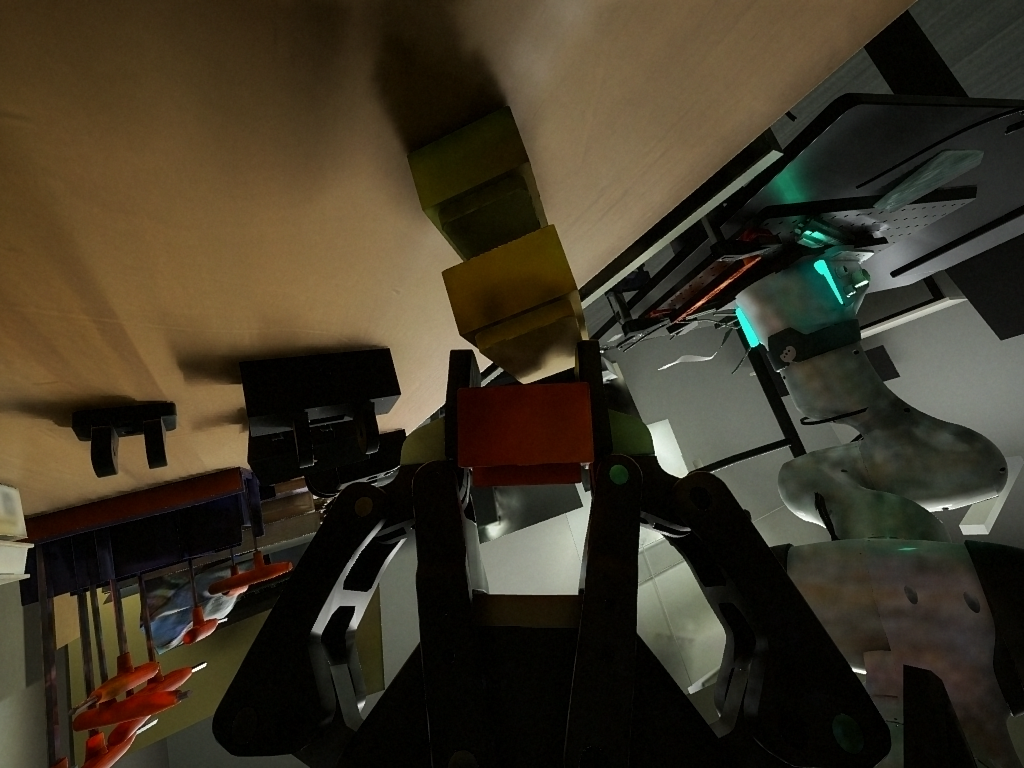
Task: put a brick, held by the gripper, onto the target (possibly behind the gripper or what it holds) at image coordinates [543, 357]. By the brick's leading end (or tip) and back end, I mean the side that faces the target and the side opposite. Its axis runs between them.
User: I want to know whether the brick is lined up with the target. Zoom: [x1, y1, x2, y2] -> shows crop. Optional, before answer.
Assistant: [310, 250, 650, 590]
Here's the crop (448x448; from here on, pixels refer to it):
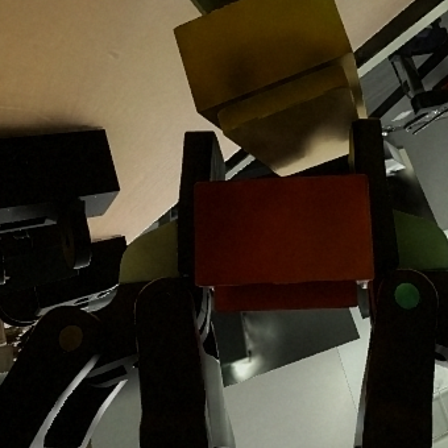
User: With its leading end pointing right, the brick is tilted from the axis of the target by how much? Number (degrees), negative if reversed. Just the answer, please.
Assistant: 15
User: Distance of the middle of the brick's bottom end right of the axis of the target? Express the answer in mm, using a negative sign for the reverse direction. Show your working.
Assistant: Leading end at (285,206), target at (308,141)
Gap along the axis ≈ 13.2 mm
Pushed straight on, it lands at (269,155)
Its miss has a component of 41.5 px left
Scale that way ≈ 4.1 px/mm
Offset = 41.5 / 4.1 = 10.1 mm
Answer: -10.1
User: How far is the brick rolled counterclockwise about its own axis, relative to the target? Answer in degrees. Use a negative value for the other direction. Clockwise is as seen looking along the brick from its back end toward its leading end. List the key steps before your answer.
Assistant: Across its leading end, its midline runs from (219,209) to (352,203)
Matched to the target, that would run from (222,211) to (352,201)
So it's rolled about 11° clockwise
Answer: -11
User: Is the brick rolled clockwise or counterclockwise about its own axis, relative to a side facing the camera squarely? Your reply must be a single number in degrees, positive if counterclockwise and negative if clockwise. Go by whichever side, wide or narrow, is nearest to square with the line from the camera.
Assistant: 1
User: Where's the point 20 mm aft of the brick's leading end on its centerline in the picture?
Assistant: (288,291)
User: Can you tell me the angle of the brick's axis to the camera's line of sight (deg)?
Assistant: 80 deg
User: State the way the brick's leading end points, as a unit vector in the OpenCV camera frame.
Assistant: [-0.03, -0.97, 0.22]
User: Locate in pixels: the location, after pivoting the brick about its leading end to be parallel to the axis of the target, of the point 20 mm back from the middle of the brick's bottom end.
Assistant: (311,287)
